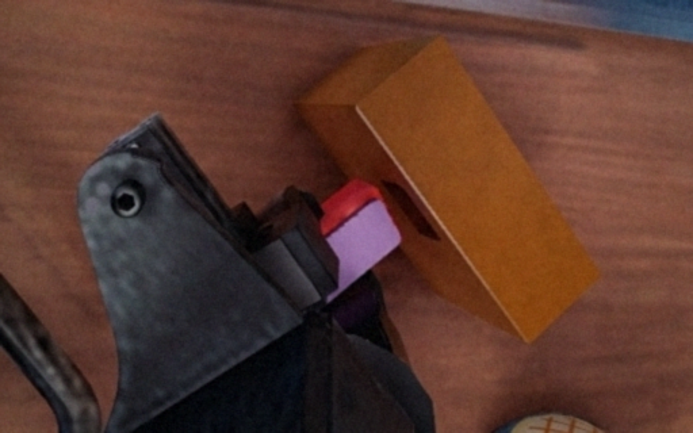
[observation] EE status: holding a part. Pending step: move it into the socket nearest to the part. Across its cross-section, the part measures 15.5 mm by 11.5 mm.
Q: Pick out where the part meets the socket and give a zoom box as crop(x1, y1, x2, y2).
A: crop(320, 110, 490, 280)
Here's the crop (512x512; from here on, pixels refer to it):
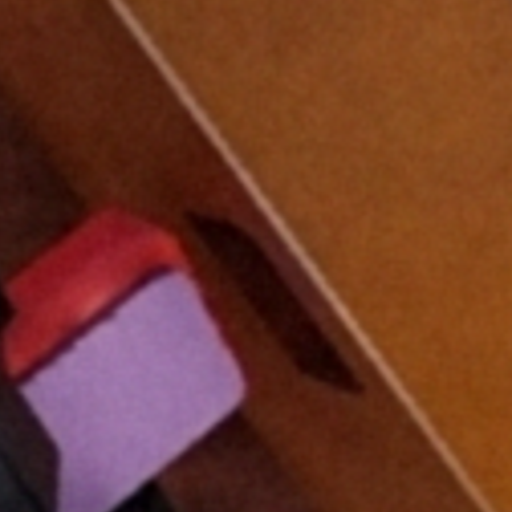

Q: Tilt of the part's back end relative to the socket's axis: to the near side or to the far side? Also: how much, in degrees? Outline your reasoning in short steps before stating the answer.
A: If it were straight, the part would be seen about 78° from end-on
It's seen about 74° from end-on
Its back end leans 78 - 74 = 4° to the near side, so its leading end points to the far side
So: near side, 4°

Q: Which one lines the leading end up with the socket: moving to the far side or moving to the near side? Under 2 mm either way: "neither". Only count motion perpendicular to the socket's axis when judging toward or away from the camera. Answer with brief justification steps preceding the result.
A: Leading end at (189, 298), socket at (275, 303)
Gap along the axis ≈ 3.6 mm
Pushed straight in, it lands at (224, 268)
Its miss has a component of 15.3 px to the far side
Scale that way ≈ 2.93 px/mm
Offset = 15.3 / 2.93 = 5.2 mm
So: near side

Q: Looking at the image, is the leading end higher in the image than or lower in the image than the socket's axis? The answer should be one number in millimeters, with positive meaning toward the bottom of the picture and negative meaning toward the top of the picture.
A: -4.5

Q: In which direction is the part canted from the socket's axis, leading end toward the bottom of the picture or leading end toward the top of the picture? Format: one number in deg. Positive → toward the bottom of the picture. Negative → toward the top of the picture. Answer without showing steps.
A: 2

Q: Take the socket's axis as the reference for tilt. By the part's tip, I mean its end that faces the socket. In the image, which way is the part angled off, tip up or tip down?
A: Tip down

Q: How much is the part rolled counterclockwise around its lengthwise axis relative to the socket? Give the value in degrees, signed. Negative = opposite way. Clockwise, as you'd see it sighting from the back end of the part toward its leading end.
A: -14

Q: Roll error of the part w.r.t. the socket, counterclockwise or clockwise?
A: clockwise

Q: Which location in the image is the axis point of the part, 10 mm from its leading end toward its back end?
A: (90, 378)

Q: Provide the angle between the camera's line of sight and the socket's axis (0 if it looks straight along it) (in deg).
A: 77°

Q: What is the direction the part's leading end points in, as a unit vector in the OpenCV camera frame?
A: [0.76, -0.61, 0.24]

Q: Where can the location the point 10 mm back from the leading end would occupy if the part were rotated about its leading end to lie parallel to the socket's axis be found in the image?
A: (92, 383)
